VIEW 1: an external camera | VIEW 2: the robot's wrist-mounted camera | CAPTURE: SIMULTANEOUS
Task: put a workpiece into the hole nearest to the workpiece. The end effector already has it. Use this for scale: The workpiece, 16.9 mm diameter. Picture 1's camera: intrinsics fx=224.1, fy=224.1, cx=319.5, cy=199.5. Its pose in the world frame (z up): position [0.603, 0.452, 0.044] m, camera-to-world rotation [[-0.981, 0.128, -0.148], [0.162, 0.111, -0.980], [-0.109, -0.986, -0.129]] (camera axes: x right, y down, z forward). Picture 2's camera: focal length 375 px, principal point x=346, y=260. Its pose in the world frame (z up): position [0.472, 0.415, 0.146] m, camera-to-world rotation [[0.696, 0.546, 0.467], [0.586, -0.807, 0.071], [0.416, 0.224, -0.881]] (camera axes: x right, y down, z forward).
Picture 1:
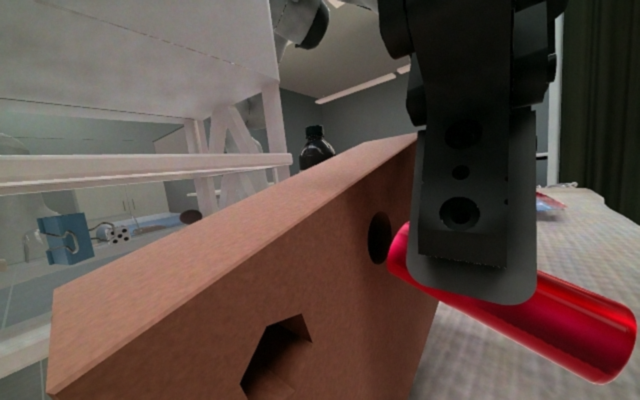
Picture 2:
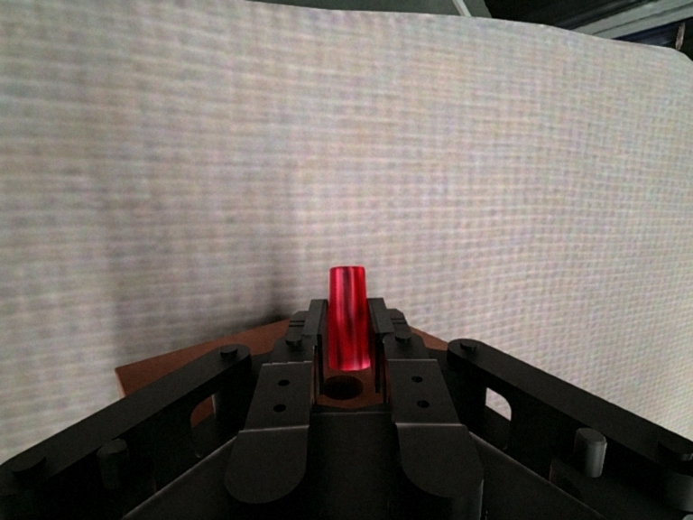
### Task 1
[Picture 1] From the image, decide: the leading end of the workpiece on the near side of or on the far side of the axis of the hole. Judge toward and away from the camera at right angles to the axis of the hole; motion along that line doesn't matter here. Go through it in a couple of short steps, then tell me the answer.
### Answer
Picture 1: leading end at x=401, y=246, hole at x=380, y=237
Picture 2: leading end at x=349, y=365, hole at x=342, y=386
Let g be the gap along the axis, d the offset away from picture 1's camera, and s the offset downward in picture 1
s ≈ 2.0 mm
In picture 1 it looks 6.4 mm out along the axis: 0.9 g + 0.43 d - 0.01 s = 6.4
In picture 2 it looks 3.1 mm across the axis (right is positive): -1.0 d - 0.05 s = 3.1
Solving: g = 8.7 mm, d = -3.2 mm
Answer: Near side
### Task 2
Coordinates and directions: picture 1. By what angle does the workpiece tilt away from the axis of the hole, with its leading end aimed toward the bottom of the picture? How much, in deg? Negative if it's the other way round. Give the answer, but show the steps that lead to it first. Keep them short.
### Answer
Leading end at x=401, y=246
30 mm back along its center line: x=532, y=308
If it were straight, that would be at x=541, y=265
The difference has a component of 44.1 px toward the bottom of the picture
At about 4.86 px/mm, that's 44.1 / 4.86 = 9.1 mm
Its back end leans asin(9.1 / 30) = 18° that way, so its leading end points toward the top of the picture
Answer: -18
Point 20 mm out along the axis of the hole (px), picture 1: x=447, y=245
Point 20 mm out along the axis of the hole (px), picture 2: x=341, y=343
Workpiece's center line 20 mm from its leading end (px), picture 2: x=348, y=317
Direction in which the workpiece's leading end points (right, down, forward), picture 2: [0.03, 1.00, -0.06]
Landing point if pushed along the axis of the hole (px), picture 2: x=349, y=383
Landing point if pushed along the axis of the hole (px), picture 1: x=375, y=242
